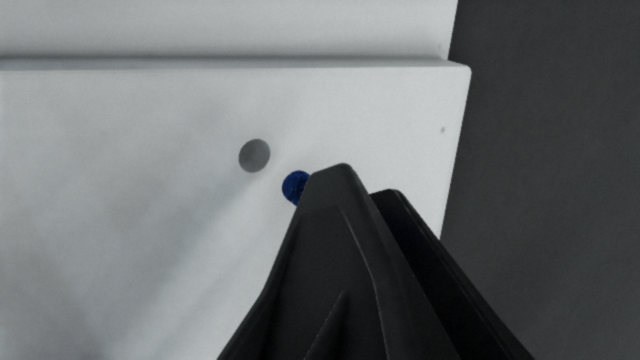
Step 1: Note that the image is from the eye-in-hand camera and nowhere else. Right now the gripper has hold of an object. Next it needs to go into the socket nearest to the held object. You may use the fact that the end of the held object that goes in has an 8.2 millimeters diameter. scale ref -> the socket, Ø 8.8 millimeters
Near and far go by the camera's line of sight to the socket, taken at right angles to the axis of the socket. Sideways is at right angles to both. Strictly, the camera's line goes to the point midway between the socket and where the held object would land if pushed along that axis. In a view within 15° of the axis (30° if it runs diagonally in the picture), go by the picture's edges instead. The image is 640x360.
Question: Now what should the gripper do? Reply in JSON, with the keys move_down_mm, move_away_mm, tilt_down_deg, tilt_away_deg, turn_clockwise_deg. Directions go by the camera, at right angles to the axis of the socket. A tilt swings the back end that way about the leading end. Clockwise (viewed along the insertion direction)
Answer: {"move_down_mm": -0.3, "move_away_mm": -5.1, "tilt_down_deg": 0, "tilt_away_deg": 8, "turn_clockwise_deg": 0}

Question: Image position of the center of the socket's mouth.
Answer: (254, 156)

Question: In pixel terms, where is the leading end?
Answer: (296, 185)

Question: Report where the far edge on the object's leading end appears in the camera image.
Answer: (307, 193)

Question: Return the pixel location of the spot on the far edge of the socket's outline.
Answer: (266, 164)

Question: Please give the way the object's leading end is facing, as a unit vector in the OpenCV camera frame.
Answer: [-0.46, -0.28, 0.85]

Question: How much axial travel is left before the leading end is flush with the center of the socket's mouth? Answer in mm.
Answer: 14.5 mm

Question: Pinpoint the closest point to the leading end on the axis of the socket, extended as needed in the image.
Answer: (283, 175)

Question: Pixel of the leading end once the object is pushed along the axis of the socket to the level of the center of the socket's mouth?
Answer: (267, 166)
